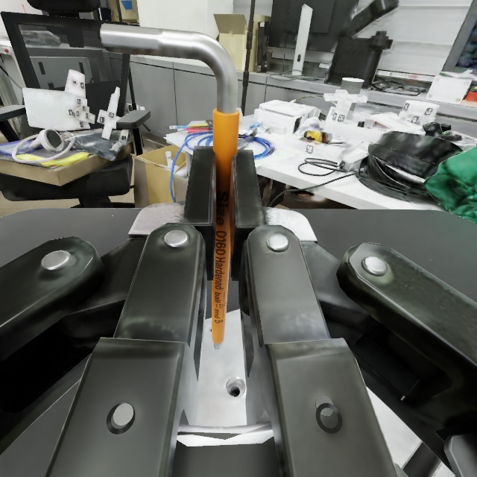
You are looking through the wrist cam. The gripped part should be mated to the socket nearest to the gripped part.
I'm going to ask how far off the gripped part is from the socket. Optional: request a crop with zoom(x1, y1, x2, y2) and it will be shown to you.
zoom(170, 300, 280, 410)
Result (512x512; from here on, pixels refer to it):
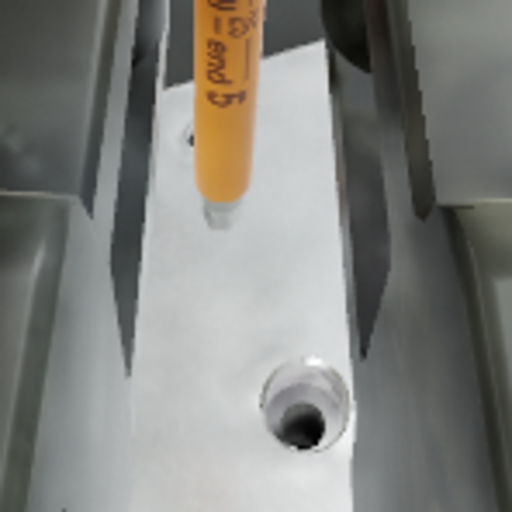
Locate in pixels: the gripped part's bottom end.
(221, 217)
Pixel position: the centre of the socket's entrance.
(305, 404)
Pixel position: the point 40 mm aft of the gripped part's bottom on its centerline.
(227, 50)
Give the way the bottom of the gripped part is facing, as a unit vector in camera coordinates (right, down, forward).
[-0.07, 0.75, 0.66]
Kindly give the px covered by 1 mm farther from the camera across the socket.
7.4
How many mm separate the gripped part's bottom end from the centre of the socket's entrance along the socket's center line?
26.7 mm
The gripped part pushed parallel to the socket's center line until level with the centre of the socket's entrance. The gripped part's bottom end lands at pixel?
(217, 319)
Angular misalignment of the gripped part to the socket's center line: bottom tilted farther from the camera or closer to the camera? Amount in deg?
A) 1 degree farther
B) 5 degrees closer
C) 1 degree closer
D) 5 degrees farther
D
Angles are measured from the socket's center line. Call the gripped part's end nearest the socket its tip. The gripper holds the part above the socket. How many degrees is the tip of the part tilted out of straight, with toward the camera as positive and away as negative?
-5°
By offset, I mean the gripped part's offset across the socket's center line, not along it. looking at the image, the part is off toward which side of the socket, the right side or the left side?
the left side
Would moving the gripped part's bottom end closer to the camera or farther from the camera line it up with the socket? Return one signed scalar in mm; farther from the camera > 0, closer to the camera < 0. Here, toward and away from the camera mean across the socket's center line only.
-11.1
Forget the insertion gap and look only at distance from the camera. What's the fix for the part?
Move it toward the camera.
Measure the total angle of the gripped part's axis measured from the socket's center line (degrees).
5 degrees
